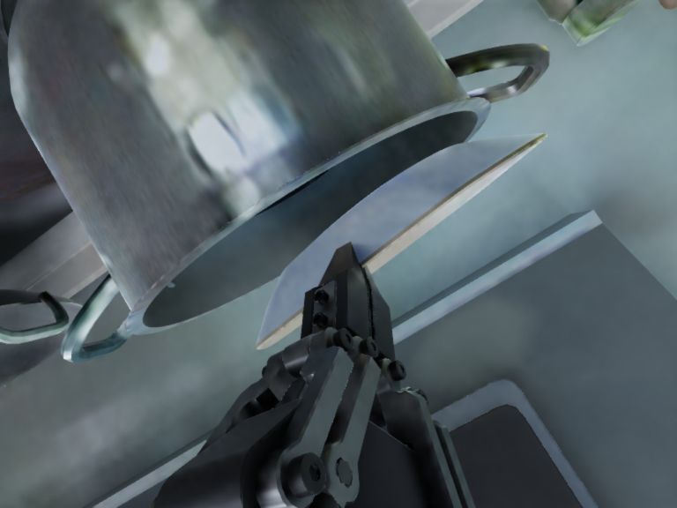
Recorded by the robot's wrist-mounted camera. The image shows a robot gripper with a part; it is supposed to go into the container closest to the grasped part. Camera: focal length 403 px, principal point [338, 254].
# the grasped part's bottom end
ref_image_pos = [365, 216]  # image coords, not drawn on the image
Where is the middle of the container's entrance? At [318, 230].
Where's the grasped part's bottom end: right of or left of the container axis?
Right
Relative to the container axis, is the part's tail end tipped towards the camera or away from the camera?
Towards
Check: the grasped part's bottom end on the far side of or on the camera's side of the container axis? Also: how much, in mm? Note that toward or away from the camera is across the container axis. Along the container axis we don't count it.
Can't tell exactly from this view: probably between 4.0 mm to the camera's side and 13.0 mm to the far side. I'd look again from closer, or from another side.
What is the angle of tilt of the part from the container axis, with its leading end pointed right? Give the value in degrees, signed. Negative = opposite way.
-4
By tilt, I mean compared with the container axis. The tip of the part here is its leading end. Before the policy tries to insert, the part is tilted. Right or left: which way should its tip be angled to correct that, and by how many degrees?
Right, 4 degrees
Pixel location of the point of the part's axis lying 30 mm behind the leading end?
[393, 253]
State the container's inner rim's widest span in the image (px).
392 px
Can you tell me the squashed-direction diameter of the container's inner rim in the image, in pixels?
67 px
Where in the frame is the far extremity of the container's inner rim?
[334, 242]
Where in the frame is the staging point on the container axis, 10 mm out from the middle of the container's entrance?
[326, 243]
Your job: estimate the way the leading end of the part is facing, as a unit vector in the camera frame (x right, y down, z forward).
[-0.59, -0.80, 0.11]
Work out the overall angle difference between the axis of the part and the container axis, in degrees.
5 degrees
